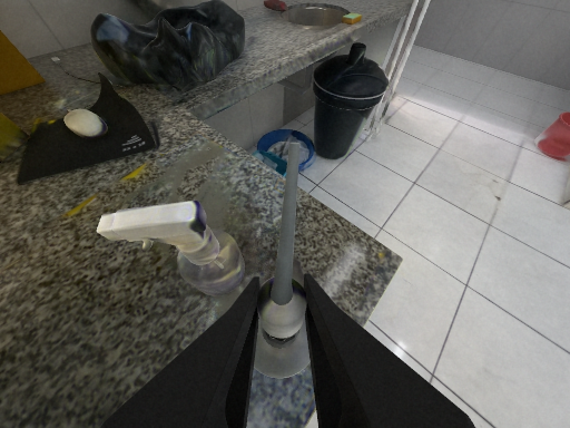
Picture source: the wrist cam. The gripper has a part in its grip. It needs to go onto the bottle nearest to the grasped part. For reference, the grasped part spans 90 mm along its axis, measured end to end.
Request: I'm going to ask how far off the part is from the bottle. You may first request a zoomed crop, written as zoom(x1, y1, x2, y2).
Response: zoom(220, 230, 350, 360)
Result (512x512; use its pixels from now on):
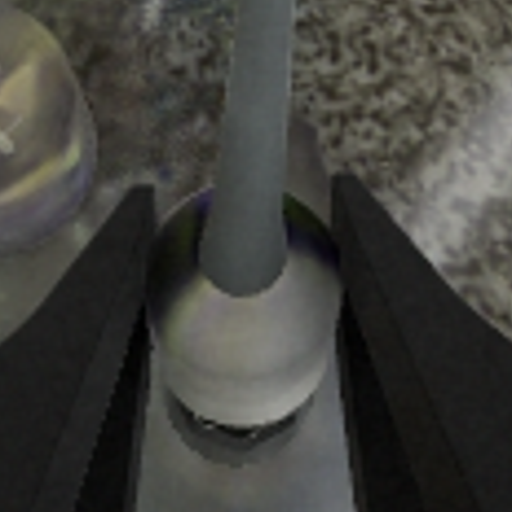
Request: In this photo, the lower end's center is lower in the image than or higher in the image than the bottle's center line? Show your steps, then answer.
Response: Lower end at (243, 326), bottle at (239, 368)
Gap along the axis ≈ 4.0 mm
Pushed straight on, it lands at (242, 329)
Its miss has a component of 39.2 px toward the top of the picture
Scale that way ≈ 7.79 px/mm
Offset = 39.2 / 7.79 = 5.0 mm
Final answer: higher
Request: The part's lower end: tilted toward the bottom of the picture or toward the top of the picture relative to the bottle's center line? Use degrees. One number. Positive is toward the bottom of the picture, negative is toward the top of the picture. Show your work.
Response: Lower end at (243, 326)
50 mm back along its center line: (243, 130)
If it were straight, that would be at (252, 259)
The difference has a component of 133.2 px toward the top of the picture
At about 10.94 px/mm, that's 133.2 / 10.94 = 12.2 mm
Its back end leans asin(12.2 / 50) = 14° that way, so its lower end points toward the bottom of the picture
Final answer: 14
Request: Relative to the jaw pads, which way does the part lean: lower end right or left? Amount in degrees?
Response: 0°
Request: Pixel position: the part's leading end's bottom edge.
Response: (242, 427)
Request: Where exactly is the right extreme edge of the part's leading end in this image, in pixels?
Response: (332, 326)
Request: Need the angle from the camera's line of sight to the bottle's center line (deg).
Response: 4°
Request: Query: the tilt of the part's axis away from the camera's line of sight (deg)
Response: 20°
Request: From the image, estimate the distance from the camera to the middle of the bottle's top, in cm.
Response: 12.8 cm
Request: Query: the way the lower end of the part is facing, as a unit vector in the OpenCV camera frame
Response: [-0.01, 0.72, 0.69]
